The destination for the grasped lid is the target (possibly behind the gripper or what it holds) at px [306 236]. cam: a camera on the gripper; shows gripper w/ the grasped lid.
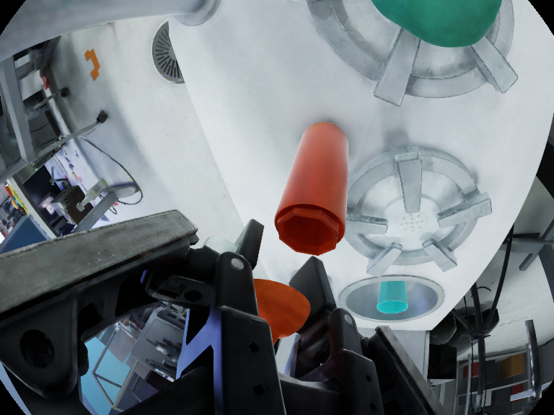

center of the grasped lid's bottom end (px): (267, 303)
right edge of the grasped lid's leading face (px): (309, 313)
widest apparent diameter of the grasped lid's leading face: 85 px
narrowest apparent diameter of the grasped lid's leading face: 44 px
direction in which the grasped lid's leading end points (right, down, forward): [0.18, -0.53, 0.83]
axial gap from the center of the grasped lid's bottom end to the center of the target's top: 3.29 cm
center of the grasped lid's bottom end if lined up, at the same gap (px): (286, 301)
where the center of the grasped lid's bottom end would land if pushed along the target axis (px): (289, 244)
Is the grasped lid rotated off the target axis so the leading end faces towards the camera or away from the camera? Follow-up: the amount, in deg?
12° away
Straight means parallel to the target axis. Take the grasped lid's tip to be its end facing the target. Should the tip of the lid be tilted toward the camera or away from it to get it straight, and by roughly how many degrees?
Toward the camera, 12°
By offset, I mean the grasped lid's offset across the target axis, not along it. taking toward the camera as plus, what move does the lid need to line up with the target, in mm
+9.8 mm
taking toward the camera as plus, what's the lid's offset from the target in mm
-9.8 mm
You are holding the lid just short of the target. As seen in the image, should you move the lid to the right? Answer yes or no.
Yes
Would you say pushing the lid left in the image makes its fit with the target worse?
Yes
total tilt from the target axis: 13°
